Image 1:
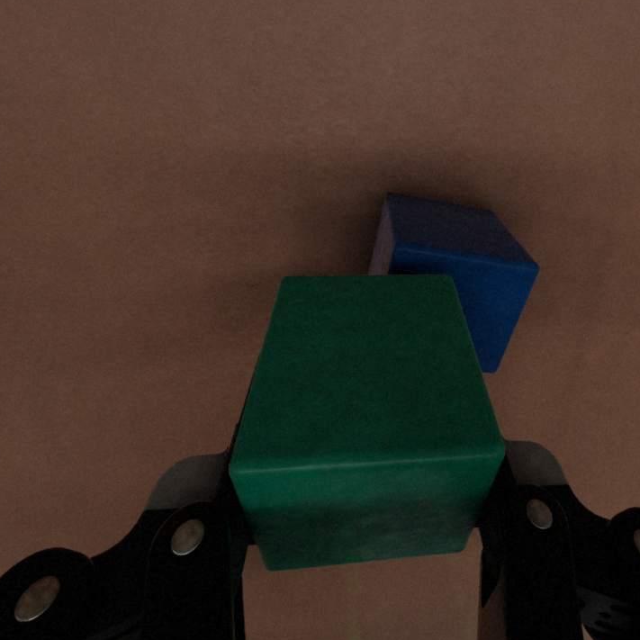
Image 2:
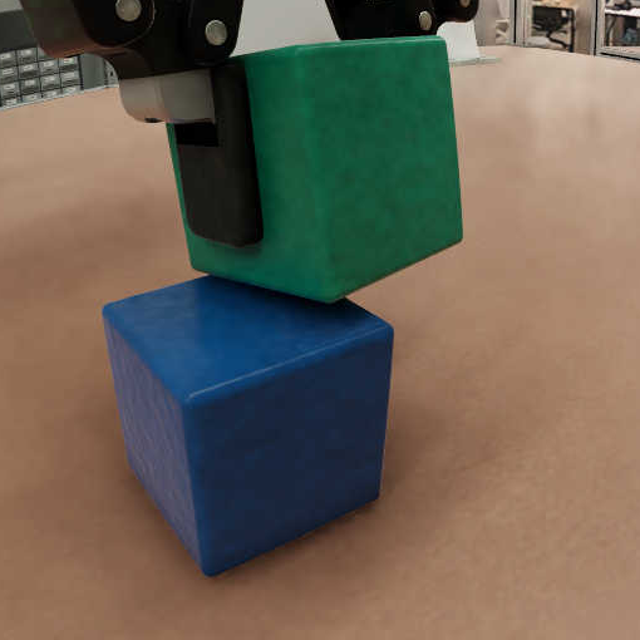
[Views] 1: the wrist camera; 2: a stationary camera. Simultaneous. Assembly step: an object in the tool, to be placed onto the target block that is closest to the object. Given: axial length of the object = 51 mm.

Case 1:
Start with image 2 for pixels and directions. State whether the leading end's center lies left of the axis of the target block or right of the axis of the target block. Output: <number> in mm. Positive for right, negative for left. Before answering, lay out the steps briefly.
Leading end at [327, 257], target block at [239, 312]
Gap along the axis ≈ 4.2 mm
Pushed straight on, it lands at [327, 273]
Its miss has a component of 88.0 px right
Scale that way ≈ 4.26 px/mm
Offset = 88.0 / 4.26 = 20.7 mm
Answer: +20.7
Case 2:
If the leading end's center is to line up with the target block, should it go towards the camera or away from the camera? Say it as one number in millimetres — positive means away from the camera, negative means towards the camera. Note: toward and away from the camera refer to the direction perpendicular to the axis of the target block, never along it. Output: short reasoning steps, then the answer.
Image 2: leading end at [327, 257], target block at [239, 312]
Image 1: leading end at [367, 330], target block at [452, 317]
Let g be the gap along the axis, d the offset away from image 2's camera, and s the offset to the right in image 2
s ≈ 20.6 mm
In image 2 it looks 12.2 mm out along the axis: 0.89 g + 0.45 d - 0.04 s = 12.2
In image 1 it looks -27.3 mm across the axis (right is positive): -0.9 d - 0.44 s = -27.3
Solving: g = 4.4 mm, d = 20.3 mm
Answer: -20.3
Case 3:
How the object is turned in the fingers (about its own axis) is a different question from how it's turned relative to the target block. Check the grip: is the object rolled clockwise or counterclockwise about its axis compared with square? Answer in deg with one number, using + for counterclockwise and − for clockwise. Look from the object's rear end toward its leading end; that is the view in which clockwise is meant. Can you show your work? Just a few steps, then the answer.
Across its leading end, its midline runs from [251, 287] to [389, 232]
Square in the fingers, that would run from [248, 287] to [392, 233]
So it's rolled about 3° counterclockwise
Answer: +3
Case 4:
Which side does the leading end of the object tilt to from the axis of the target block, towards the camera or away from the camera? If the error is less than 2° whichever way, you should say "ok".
Towards
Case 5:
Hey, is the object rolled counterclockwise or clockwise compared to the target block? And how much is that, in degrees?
10° counterclockwise
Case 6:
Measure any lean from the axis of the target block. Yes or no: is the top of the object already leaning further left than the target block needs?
yes
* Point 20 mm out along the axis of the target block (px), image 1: [467, 361]
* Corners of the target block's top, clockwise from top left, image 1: [396, 244], [543, 267], [496, 376], [367, 363]
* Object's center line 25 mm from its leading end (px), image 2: [314, 156]
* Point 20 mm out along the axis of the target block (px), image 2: [234, 227]
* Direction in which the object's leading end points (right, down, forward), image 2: [0.15, 0.92, 0.35]
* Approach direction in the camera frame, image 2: [0.06, 0.89, 0.46]
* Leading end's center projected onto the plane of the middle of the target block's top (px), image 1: [367, 321]
